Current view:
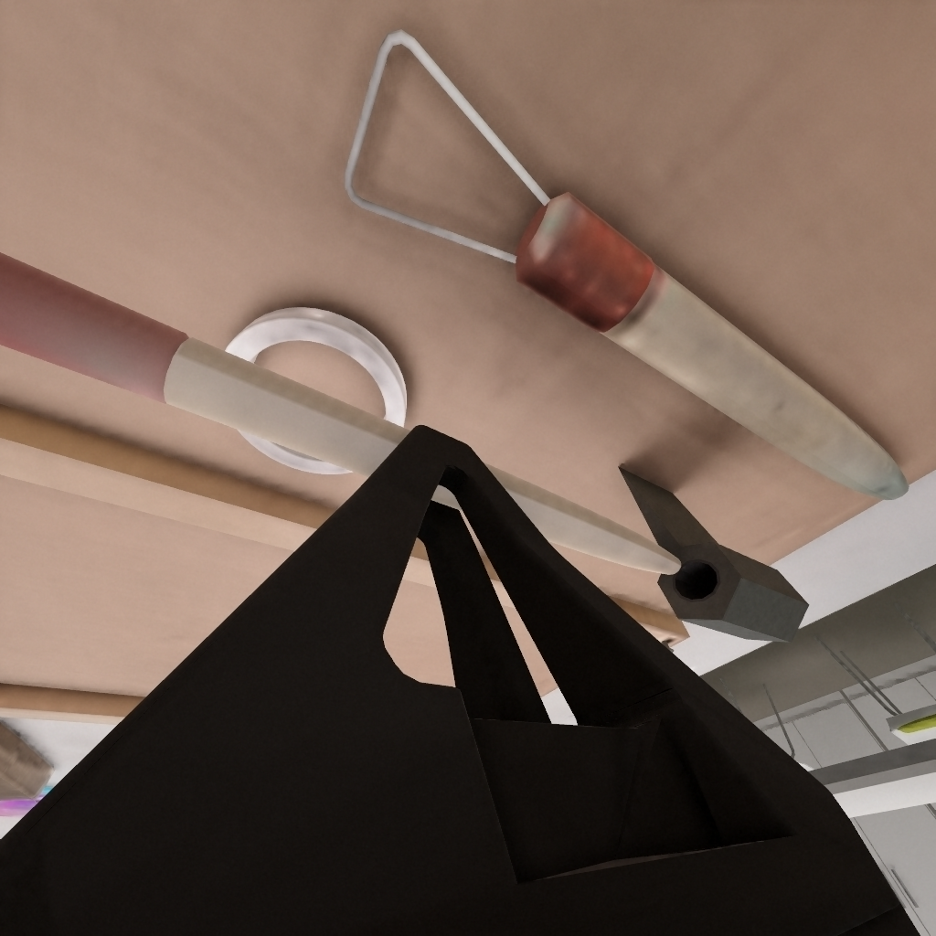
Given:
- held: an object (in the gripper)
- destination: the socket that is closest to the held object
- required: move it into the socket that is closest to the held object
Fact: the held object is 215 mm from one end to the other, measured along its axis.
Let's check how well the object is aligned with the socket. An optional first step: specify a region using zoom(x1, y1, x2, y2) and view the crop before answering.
zoom(540, 450, 760, 670)
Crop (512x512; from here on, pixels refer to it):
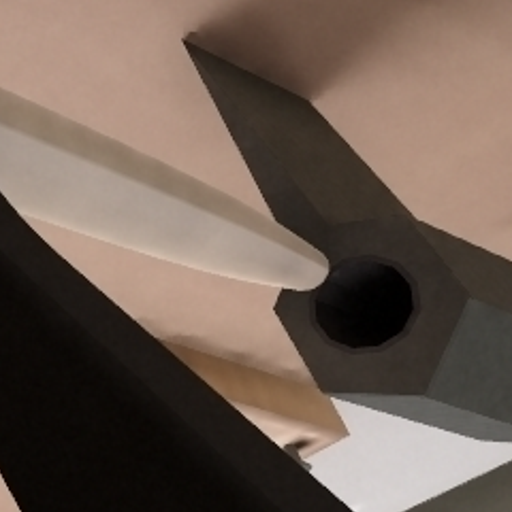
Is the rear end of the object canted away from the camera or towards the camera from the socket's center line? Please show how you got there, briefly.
Leading end at (310, 271)
50 mm back along its center line: (78, 180)
If it were straight, that would be at (61, 178)
The difference has a component of 15.3 px towards the camera
At about 5.2 px/mm, that's 15.3 / 5.2 = 2.9 mm
Its rear end leans asin(2.9 / 50) = 3° that way, so its leading end points away from the camera
Answer: towards
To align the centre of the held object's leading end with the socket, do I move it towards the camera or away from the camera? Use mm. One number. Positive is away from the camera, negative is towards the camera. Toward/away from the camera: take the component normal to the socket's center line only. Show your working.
Leading end at (310, 271), socket at (361, 303)
Gap along the axis ≈ 2.9 mm
Pushed straight in, it lands at (322, 276)
Its miss has a component of 45.9 px away from the camera
Scale that way ≈ 6.58 px/mm
Offset = 45.9 / 6.58 = 7.0 mm
Answer: -7.0
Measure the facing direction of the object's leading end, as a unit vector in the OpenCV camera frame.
[0.83, 0.35, 0.43]
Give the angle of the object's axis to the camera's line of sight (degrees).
33
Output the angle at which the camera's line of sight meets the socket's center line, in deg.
33
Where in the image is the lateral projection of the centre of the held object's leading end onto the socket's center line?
(349, 299)
